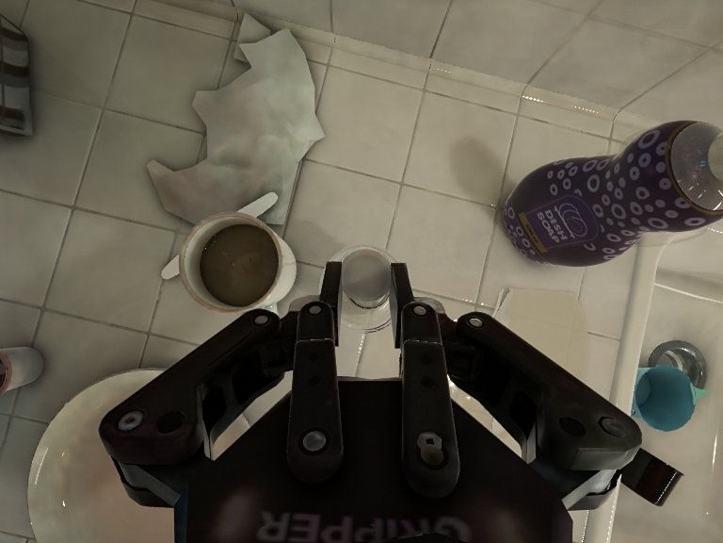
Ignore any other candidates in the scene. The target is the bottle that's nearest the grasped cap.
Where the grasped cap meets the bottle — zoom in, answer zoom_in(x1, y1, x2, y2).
zoom_in(310, 200, 430, 320)
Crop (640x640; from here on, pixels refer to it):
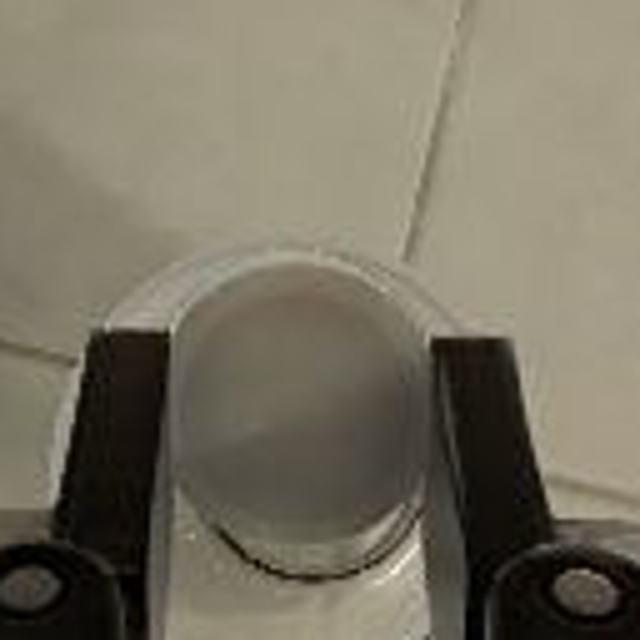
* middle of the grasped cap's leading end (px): (292,387)
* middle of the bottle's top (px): (315,462)
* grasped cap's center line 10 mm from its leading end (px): (296,404)
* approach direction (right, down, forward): [-0.05, 0.06, 1.00]
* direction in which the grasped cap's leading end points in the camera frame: [-0.02, -0.15, 0.99]
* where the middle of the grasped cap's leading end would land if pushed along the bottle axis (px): (278,402)
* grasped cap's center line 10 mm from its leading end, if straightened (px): (298,380)
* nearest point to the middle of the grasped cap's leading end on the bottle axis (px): (335,456)
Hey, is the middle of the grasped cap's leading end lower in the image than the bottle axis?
no
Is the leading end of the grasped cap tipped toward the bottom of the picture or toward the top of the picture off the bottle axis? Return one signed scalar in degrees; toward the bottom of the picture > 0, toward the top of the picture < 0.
-12
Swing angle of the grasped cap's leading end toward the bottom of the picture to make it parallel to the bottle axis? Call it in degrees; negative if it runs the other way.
12
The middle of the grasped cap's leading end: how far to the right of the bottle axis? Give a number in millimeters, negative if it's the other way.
-4
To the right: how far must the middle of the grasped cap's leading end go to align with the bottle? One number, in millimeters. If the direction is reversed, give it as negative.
4
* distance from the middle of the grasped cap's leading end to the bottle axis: 7 mm
